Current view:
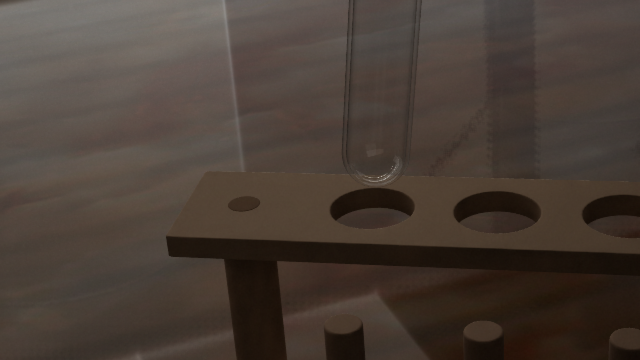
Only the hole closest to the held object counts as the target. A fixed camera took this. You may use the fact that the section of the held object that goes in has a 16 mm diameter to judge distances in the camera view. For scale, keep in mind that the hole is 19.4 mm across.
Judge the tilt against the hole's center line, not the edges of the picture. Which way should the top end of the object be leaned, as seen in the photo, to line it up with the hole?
Left
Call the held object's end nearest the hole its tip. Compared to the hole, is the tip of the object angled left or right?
Left.
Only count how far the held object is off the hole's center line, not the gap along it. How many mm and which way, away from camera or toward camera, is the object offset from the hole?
6 mm away from the camera.
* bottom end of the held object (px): [374, 184]
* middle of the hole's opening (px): [372, 207]
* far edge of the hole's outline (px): [371, 188]
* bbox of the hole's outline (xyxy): [330, 188, 414, 228]
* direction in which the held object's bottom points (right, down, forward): [-0.04, 0.90, 0.44]
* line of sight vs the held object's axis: 64°
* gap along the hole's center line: 3 mm
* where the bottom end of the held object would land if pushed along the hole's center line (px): [374, 194]
